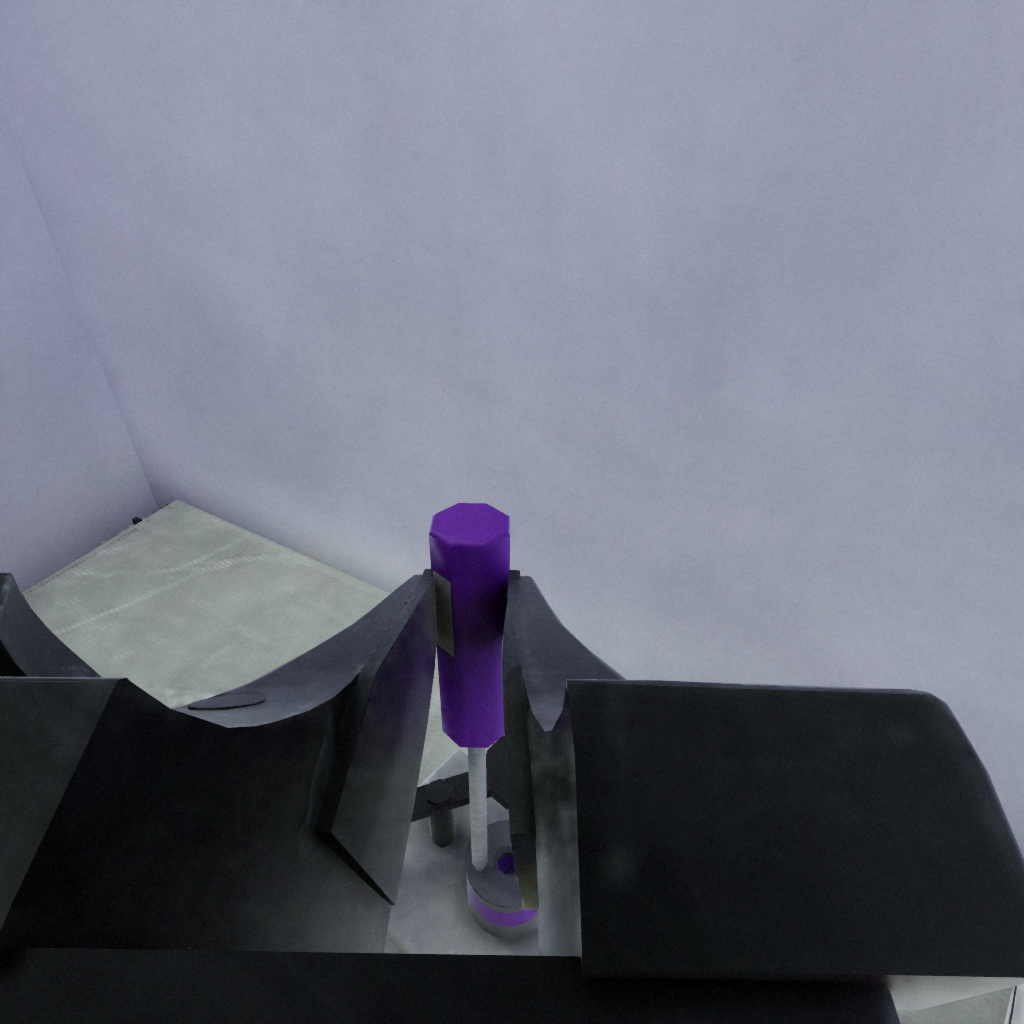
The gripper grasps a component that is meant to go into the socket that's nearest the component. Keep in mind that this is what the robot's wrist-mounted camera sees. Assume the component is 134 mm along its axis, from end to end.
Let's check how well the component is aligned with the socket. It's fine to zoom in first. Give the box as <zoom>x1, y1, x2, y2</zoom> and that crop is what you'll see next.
<zoom>390, 800, 520, 930</zoom>
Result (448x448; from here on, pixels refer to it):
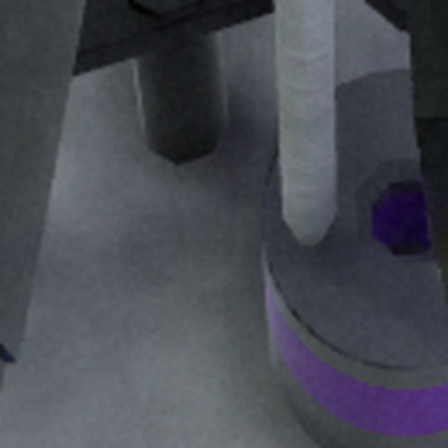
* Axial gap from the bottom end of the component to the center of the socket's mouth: 0.9 mm

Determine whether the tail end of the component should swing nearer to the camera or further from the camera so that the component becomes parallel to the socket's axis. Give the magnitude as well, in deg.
3.9 degrees nearer

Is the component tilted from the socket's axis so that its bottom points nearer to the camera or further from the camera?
Nearer
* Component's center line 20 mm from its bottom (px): (306, 109)
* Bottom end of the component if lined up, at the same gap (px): (407, 206)
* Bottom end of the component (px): (310, 232)
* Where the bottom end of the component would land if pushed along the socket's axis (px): (310, 236)
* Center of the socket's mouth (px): (407, 210)

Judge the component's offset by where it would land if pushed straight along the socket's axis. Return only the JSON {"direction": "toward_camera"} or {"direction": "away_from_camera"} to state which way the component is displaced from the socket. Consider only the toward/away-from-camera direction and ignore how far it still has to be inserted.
{"direction": "toward_camera"}

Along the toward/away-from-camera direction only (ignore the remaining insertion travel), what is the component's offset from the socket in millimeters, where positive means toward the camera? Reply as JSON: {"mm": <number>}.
{"mm": 2.0}
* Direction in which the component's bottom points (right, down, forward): [-0.01, 0.84, 0.54]
